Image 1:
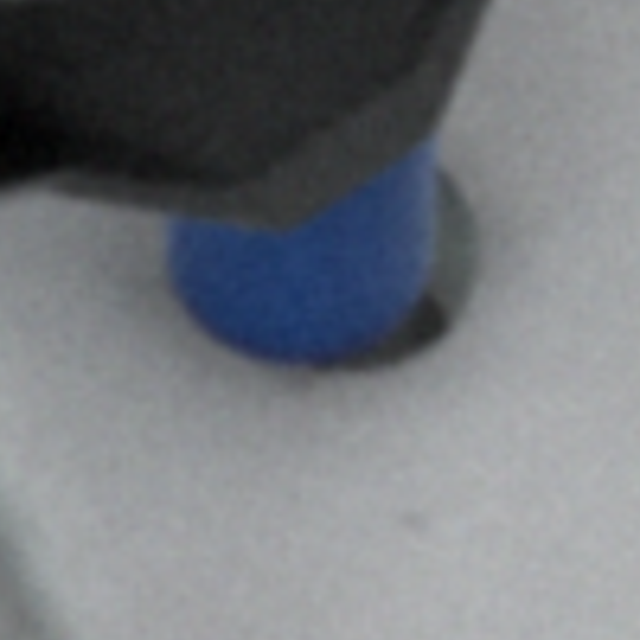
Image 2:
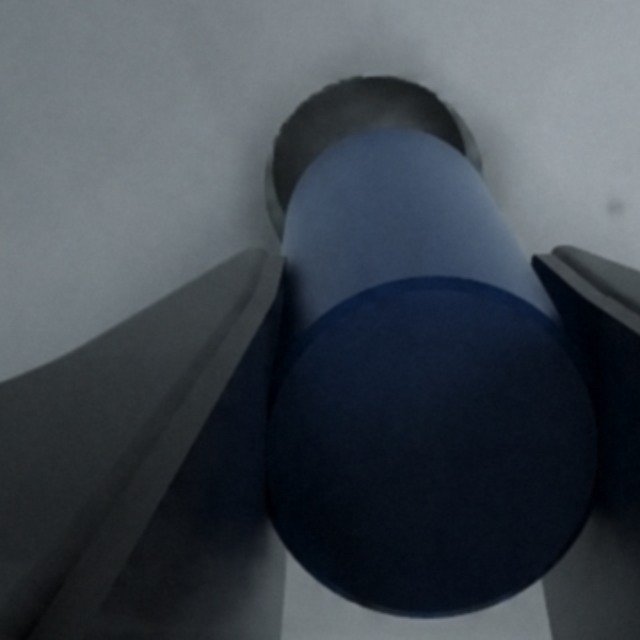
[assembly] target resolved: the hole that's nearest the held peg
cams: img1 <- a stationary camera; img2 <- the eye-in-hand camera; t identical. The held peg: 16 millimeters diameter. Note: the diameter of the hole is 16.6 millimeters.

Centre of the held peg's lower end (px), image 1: [298, 251]
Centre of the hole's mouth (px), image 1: [338, 246]
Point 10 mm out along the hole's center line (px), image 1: [352, 161]
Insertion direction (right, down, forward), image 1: [-0.05, 0.50, 0.86]
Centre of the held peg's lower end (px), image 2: [390, 230]
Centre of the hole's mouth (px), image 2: [374, 184]
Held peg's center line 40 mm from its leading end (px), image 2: [420, 387]
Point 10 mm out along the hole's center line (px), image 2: [378, 199]
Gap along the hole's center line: 2.9 mm
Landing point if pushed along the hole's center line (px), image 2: [389, 225]
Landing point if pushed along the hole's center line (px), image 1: [294, 275]
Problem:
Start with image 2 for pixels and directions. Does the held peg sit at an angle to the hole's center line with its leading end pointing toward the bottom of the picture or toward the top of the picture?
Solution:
Up
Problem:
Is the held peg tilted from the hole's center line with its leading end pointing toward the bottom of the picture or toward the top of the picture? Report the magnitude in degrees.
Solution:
Up, 4°
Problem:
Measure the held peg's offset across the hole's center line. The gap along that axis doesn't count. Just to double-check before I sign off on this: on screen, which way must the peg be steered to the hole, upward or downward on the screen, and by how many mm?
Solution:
Upward, 3.2 mm
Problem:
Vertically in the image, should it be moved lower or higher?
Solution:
Higher
